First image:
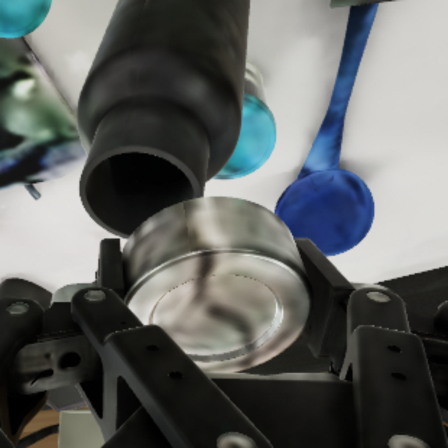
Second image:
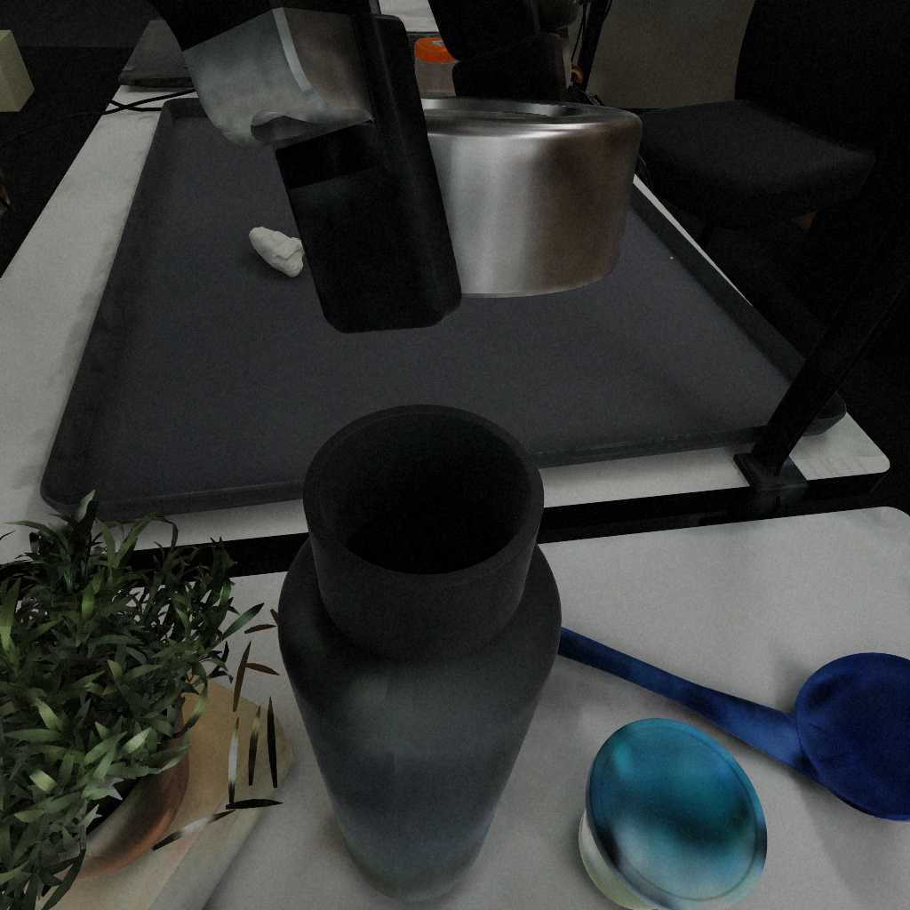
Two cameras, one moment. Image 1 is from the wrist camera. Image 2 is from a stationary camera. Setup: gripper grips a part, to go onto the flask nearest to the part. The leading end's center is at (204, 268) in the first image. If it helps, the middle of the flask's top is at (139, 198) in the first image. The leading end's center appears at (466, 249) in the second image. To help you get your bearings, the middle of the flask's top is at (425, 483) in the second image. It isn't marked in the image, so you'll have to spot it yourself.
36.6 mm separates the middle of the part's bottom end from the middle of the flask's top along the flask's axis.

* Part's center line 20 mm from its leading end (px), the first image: (213, 313)
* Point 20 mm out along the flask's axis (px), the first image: (130, 236)
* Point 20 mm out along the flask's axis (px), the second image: (427, 409)
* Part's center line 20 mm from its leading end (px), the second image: (471, 129)
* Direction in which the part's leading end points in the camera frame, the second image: [-0.03, 0.83, 0.55]
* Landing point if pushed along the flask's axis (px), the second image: (455, 396)
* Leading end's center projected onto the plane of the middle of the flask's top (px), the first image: (212, 192)

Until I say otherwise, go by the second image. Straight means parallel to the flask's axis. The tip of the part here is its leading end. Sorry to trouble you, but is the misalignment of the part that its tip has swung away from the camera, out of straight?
No

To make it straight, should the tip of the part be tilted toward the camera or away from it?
The tip should be tilted 13° away from the camera.

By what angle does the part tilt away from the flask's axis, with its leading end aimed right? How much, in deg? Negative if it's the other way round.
2

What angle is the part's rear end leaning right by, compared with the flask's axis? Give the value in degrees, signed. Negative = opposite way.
-2

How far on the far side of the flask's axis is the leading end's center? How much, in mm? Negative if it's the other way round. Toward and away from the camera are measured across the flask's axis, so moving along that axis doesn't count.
27.1
